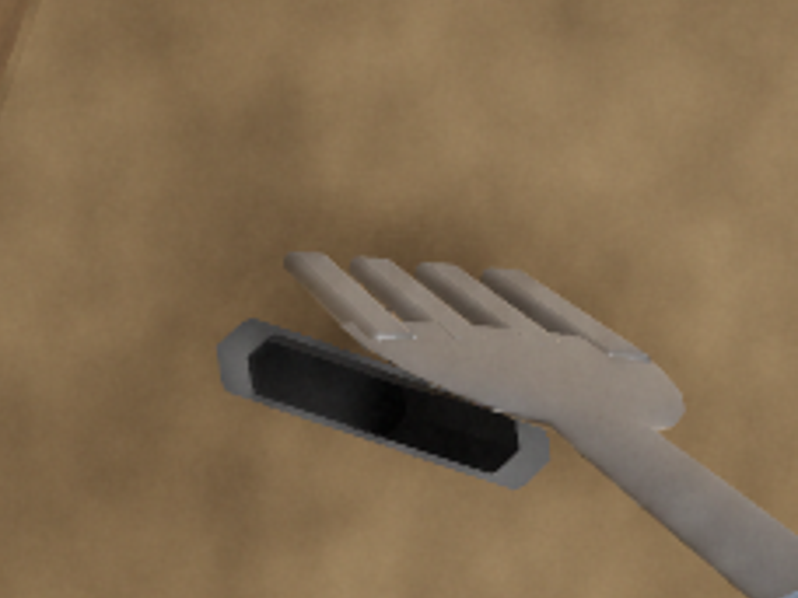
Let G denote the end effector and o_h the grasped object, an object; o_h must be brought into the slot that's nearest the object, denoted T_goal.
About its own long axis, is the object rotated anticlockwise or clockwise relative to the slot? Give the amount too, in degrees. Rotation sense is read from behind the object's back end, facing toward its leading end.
14.4° anticlockwise
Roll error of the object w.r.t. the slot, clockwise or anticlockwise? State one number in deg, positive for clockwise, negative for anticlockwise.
-14.4
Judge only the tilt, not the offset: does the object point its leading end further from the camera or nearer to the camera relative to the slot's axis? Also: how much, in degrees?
0.5° further
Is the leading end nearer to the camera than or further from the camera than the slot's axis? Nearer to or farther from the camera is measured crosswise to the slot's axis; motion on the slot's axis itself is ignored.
Nearer
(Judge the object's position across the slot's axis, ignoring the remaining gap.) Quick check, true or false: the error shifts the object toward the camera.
True
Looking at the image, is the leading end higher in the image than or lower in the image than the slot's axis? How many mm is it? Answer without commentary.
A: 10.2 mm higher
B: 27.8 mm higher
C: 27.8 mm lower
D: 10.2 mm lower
A
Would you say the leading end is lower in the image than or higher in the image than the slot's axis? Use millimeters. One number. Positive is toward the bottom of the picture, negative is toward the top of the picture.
-10.2
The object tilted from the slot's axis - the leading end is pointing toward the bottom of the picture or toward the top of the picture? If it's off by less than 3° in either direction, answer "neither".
Up
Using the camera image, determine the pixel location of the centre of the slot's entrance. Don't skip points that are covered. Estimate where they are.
(383, 404)
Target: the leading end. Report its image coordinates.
(401, 268)
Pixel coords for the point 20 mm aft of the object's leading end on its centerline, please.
(511, 357)
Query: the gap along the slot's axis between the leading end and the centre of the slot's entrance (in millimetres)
2.9
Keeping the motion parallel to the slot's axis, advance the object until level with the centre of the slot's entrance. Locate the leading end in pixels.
(384, 267)
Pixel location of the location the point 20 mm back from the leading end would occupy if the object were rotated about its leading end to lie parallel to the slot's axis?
(537, 281)
